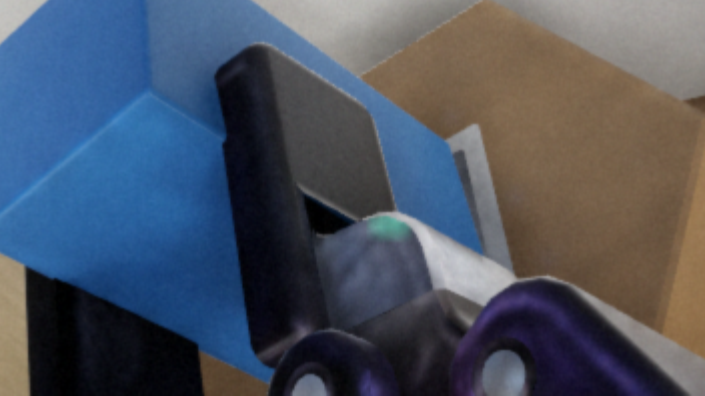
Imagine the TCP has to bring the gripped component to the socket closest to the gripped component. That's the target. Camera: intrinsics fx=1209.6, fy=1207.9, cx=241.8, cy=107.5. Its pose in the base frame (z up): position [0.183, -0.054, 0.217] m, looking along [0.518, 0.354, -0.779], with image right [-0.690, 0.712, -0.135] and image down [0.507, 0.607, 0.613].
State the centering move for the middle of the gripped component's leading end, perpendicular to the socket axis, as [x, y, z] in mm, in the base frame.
[2.8, -0.9, -3.0]
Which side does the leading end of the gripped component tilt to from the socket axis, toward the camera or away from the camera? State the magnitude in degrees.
Toward, 1 degree
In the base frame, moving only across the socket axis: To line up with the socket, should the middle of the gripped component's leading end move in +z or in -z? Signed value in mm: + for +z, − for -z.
-3.0
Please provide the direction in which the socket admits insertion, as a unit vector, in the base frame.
[0.08, 0.97, -0.21]
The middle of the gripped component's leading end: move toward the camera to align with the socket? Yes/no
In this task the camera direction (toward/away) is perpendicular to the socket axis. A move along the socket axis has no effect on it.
No
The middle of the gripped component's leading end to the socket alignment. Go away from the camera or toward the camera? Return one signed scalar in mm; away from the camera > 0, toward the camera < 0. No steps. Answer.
4.2
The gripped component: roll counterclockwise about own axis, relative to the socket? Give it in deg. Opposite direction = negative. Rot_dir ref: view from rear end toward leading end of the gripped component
4
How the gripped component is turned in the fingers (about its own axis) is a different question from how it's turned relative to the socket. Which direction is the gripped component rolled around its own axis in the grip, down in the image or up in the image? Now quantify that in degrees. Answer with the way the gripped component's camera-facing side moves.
Up, 3 degrees
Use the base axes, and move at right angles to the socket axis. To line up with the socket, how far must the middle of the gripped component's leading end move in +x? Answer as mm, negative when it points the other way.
2.8
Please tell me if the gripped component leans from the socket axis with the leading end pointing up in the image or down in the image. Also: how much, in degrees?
Up, 3 degrees
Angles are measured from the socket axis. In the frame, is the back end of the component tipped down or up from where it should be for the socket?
down
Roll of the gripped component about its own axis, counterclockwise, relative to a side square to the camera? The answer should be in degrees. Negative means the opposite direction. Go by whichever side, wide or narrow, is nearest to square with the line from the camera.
-35
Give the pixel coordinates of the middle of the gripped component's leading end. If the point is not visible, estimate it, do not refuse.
(391, 276)
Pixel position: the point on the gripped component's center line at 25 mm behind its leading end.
(268, 201)
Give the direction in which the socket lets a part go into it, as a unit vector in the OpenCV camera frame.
[0.66, 0.50, 0.55]
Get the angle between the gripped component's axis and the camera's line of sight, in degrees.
47 degrees
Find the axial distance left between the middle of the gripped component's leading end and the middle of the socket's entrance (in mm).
4.4 mm
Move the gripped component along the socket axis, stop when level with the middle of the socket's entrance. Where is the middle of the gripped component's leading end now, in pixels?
(410, 289)
